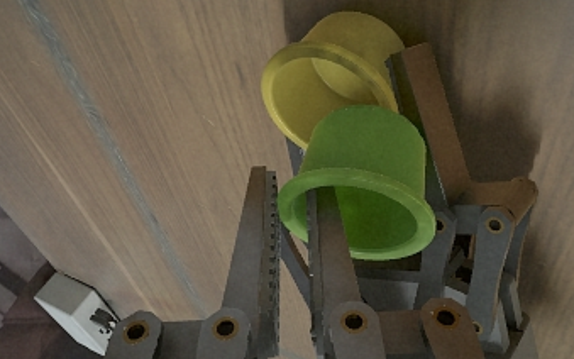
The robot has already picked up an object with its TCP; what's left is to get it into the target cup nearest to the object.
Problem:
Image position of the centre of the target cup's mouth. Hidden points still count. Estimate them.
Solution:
[324, 110]
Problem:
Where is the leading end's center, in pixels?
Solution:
[368, 139]
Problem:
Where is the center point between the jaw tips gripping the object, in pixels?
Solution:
[292, 198]
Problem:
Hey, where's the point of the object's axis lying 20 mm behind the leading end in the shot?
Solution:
[359, 186]
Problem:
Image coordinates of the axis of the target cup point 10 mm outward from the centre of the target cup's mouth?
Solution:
[313, 127]
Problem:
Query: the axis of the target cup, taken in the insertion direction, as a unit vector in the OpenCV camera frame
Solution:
[0.44, -0.70, 0.56]
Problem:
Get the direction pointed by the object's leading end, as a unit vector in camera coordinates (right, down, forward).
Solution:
[0.23, -0.81, 0.54]
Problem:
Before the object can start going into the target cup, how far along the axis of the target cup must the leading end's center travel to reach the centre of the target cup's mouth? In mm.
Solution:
7 mm
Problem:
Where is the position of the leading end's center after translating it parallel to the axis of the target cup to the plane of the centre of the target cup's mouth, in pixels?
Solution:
[375, 127]
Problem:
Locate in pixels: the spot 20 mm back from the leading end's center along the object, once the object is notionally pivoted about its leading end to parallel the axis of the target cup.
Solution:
[347, 179]
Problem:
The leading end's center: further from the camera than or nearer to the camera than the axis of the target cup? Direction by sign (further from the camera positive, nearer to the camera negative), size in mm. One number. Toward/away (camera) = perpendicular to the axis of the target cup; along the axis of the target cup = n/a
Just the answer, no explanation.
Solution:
-6
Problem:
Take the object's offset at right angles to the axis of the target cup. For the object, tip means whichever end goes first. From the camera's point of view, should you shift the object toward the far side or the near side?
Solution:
The far side
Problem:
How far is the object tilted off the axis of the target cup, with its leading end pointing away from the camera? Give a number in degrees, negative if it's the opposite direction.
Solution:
-1
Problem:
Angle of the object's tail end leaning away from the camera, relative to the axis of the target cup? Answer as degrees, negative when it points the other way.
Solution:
1
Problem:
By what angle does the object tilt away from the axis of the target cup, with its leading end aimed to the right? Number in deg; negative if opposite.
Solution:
-14
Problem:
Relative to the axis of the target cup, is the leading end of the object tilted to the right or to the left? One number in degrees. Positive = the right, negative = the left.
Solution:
-14
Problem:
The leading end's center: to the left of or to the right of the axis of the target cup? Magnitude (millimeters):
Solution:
19 mm right
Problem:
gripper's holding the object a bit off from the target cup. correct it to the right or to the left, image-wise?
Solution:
to the left
